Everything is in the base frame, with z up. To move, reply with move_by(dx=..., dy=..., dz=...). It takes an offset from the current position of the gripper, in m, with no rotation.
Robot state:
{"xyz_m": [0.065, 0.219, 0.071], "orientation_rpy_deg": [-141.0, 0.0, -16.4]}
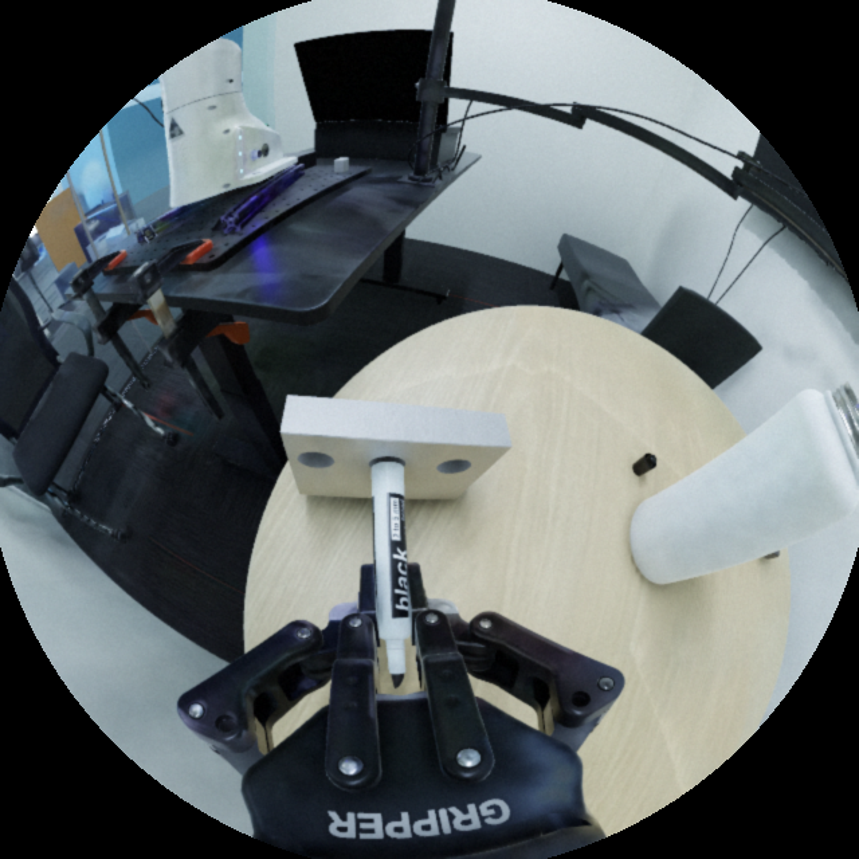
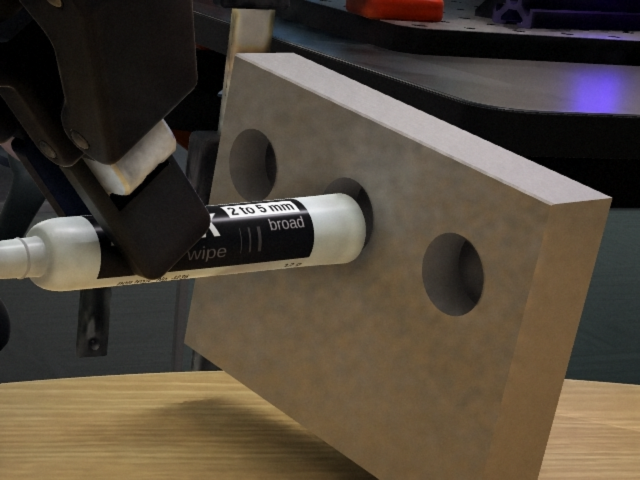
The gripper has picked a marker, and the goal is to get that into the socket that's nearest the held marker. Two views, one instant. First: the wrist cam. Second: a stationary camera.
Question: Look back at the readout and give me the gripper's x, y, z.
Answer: [0.065, 0.219, 0.071]
